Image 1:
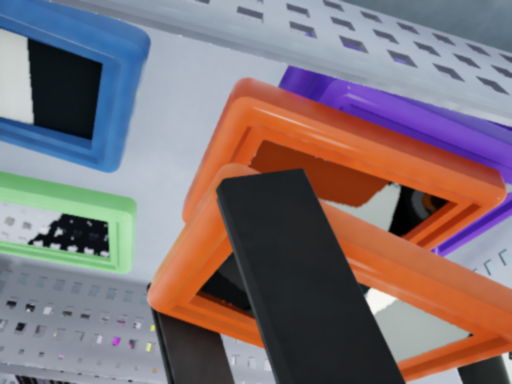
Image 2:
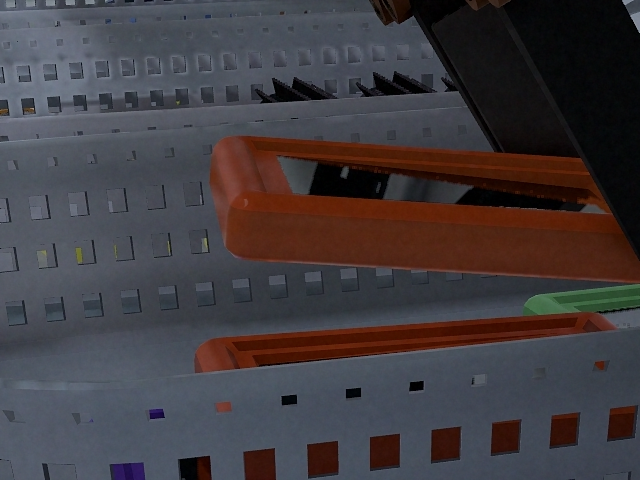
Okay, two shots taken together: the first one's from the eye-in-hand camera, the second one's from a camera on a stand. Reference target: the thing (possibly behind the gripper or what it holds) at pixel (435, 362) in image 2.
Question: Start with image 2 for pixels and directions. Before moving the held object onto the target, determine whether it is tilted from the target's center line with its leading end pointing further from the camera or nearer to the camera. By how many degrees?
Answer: 1° nearer
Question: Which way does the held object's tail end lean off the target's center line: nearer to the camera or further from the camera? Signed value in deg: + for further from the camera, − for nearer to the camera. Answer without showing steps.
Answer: 1
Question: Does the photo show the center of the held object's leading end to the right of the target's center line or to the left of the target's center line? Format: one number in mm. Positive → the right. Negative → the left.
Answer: 2.7
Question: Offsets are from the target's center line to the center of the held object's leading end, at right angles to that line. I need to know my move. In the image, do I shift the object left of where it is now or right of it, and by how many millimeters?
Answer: Left of it, 2.7 mm
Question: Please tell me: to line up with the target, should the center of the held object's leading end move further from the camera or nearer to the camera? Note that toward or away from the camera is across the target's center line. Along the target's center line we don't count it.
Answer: nearer
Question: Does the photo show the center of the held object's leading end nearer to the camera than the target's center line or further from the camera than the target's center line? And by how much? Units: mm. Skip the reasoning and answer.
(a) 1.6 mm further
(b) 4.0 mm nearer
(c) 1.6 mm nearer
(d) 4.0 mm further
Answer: a
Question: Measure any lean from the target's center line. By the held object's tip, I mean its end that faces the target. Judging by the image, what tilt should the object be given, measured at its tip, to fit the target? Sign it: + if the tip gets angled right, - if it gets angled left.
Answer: 6°
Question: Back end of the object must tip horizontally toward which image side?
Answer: Left
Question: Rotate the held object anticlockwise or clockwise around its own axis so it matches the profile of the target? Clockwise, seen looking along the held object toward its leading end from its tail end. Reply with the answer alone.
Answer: anticlockwise
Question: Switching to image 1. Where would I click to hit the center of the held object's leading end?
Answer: (326, 285)
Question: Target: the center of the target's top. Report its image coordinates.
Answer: (331, 215)
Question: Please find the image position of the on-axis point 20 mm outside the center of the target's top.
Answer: (334, 261)
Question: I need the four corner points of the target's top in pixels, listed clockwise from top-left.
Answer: (239, 104), (510, 200), (386, 281), (181, 227)
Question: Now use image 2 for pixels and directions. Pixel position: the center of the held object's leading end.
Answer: (446, 235)
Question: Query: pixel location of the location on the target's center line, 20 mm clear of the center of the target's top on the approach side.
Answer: (434, 278)
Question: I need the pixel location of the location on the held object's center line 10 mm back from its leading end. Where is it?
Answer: (450, 192)
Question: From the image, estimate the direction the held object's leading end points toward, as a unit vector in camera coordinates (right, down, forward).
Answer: [-0.09, 0.97, 0.22]
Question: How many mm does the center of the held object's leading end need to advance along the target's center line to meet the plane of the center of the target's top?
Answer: 29.7 mm
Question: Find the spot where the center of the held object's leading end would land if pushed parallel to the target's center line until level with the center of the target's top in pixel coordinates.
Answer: (447, 360)
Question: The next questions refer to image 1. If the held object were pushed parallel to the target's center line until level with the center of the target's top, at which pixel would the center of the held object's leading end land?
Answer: (323, 214)
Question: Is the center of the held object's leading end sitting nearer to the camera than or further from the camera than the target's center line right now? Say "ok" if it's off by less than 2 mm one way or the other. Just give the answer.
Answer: ok
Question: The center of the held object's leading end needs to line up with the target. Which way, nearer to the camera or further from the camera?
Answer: further
